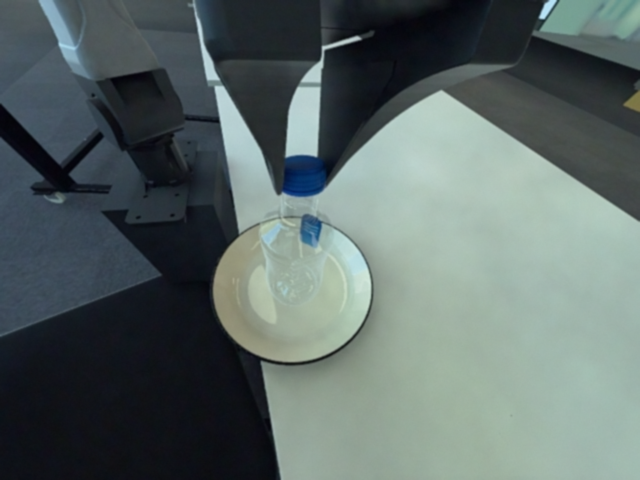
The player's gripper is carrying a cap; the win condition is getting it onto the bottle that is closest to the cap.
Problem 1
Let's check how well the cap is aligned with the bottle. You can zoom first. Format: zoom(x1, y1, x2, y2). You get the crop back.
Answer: zoom(250, 140, 350, 240)
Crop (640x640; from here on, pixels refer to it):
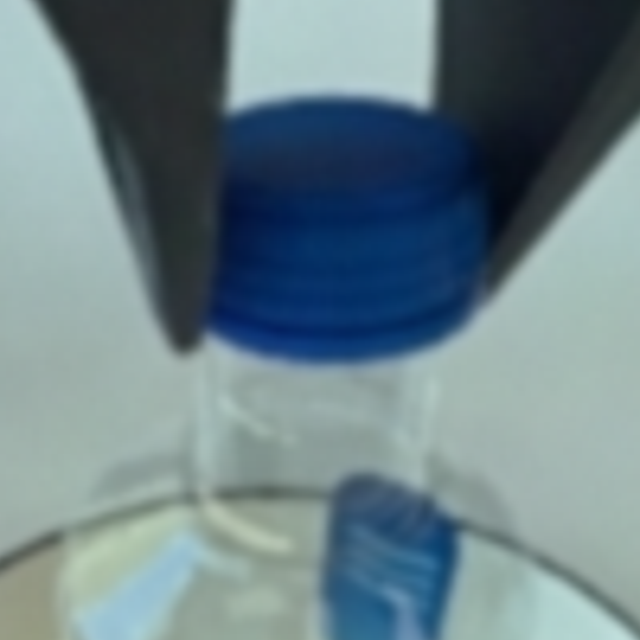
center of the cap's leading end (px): [337, 294]
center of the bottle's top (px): [319, 359]
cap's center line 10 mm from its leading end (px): [333, 205]
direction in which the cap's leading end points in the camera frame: [-0.01, 0.77, 0.64]
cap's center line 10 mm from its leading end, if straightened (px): [342, 217]

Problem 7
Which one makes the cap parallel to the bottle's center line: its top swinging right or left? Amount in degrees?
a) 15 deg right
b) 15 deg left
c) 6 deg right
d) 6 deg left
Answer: c

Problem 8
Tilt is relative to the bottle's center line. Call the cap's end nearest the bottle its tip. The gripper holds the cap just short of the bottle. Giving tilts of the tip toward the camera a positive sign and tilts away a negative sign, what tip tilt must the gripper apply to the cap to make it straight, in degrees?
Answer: -13°

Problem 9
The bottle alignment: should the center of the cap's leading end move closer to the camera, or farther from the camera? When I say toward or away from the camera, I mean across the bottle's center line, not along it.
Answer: closer
